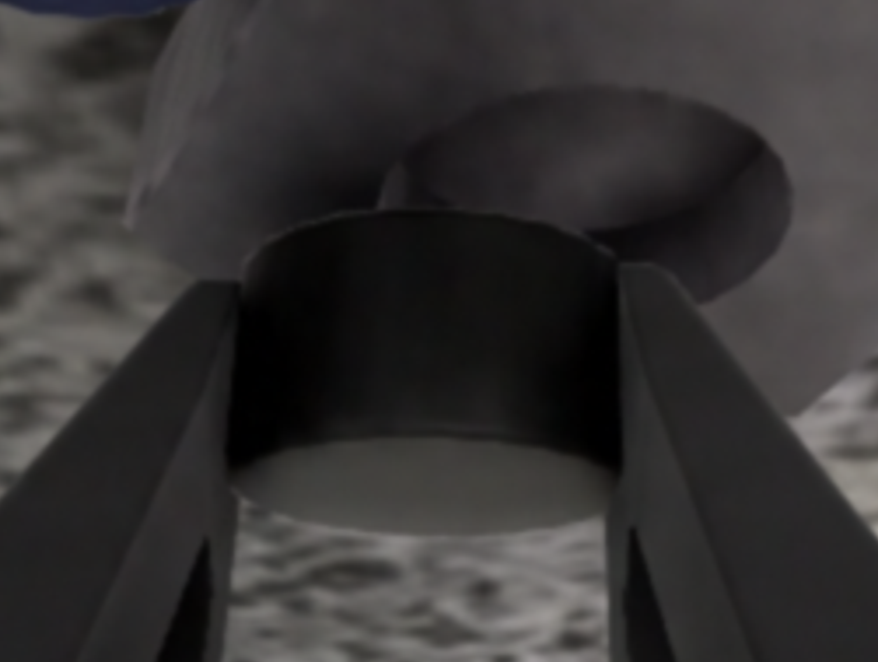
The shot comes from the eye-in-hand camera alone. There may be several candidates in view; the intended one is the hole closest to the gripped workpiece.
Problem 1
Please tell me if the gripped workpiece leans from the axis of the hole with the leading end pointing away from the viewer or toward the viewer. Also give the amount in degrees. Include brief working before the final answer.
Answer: If it were straight, the gripped workpiece would be seen about 57° from end-on
It's seen about 70° from end-on
Its rear end leans 70 - 57 = 13° away from the viewer, so its leading end points toward the viewer
So: 13 degrees toward

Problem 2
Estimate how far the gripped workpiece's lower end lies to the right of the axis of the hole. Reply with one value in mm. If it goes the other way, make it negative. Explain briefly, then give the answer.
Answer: Leading end at (434, 276), hole at (584, 215)
Gap along the axis ≈ 3.6 mm
Pushed straight in, it lands at (436, 228)
Its miss has a component of 148.4 px to the left
Scale that way ≈ 15.32 px/mm
Offset = 148.4 / 15.32 = 9.7 mm
So: -9.7

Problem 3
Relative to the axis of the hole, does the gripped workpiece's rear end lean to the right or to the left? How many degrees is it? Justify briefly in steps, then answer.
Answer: Leading end at (434, 276)
10 mm back along its center line: (429, 438)
If it were straight, that would be at (430, 423)
The difference has a component of 2.1 px to the left
At about 16.64 px/mm, that's 2.1 / 16.64 = 0.1 mm
Its rear end leans asin(0.1 / 10) = 1° that way, so its leading end points to the right
So: 1 degree left
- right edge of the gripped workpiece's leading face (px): (632, 278)
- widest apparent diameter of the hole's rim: 417 px
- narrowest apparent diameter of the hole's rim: 243 px
